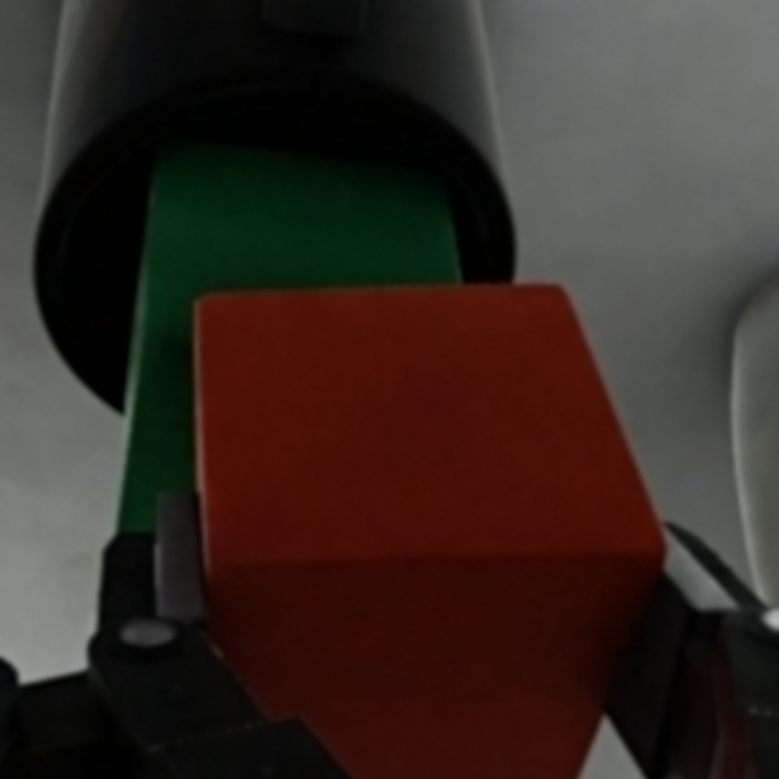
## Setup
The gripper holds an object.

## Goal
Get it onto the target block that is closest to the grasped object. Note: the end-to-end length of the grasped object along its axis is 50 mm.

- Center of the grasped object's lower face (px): [363, 423]
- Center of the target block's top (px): [279, 469]
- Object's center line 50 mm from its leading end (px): [412, 694]
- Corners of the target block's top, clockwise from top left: [141, 339], [479, 378], [389, 573], [113, 545]
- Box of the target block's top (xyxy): [113, 339, 479, 573]
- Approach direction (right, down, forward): [0.05, -0.81, 0.58]
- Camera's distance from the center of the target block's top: 20.0 cm
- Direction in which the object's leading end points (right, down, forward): [0.00, -0.74, 0.67]
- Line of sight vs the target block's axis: 49.3°
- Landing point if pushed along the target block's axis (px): [361, 402]
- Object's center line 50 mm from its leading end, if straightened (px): [384, 719]
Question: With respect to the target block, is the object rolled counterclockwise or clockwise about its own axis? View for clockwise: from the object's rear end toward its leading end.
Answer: Counterclockwise
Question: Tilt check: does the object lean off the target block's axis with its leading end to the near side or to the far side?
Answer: Far side
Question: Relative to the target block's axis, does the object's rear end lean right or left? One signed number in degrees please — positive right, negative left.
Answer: 3.7
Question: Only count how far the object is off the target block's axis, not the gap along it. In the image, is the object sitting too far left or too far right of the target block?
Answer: Right
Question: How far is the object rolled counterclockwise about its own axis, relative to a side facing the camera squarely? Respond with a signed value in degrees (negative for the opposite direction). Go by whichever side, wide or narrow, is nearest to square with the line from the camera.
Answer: -12.7
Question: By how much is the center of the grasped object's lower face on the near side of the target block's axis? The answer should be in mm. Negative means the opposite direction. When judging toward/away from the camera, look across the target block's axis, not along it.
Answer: 14.2
